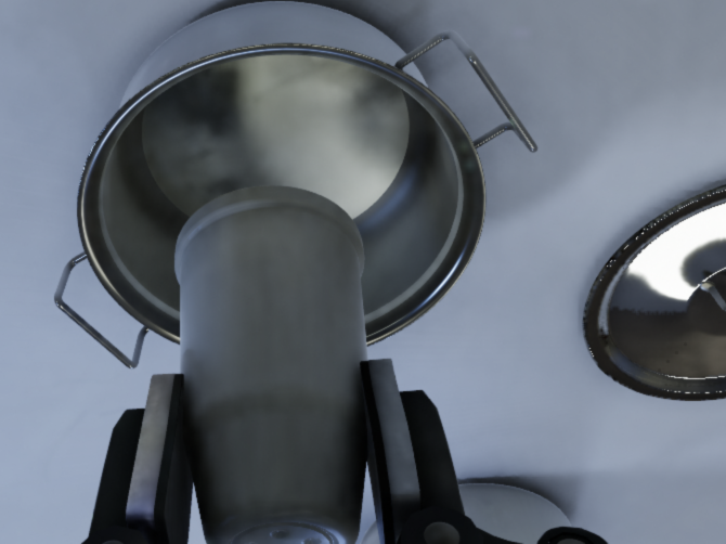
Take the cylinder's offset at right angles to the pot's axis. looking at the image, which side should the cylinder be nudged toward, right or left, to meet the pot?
right
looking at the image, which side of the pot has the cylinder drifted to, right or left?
left
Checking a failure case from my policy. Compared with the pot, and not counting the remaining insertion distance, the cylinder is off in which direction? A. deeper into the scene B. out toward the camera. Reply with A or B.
A
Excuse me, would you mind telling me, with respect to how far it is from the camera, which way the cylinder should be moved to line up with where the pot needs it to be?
Nearer the camera
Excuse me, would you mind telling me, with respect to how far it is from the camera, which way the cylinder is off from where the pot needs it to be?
Too far from the camera
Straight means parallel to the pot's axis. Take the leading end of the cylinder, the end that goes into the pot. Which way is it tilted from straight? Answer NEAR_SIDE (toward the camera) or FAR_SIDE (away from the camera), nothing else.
NEAR_SIDE
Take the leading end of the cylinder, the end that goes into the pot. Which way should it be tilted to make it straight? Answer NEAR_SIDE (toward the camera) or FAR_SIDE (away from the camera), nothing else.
FAR_SIDE
